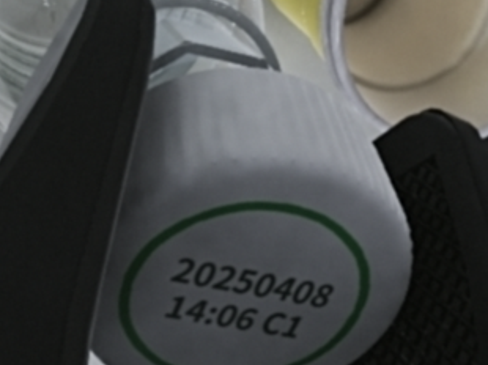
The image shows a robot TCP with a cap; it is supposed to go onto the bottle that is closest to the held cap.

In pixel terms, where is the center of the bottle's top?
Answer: x=199, y=146
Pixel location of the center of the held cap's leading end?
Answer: x=227, y=196
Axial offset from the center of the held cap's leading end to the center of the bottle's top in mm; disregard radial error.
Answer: 13.3 mm
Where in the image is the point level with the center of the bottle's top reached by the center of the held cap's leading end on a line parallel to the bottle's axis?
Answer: x=193, y=147
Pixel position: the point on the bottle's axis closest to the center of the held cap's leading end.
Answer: x=233, y=195
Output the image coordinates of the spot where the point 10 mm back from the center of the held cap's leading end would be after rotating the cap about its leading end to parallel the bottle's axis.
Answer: x=259, y=243
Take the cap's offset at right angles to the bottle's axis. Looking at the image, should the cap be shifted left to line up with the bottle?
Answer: No
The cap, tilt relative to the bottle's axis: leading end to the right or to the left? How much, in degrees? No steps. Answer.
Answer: 10° right
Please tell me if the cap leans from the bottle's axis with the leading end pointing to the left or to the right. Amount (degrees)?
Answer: 10° right
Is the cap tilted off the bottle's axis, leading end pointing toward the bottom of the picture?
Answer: no
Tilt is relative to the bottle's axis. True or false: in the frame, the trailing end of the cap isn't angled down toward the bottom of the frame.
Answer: False
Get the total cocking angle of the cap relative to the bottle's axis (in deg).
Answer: 16
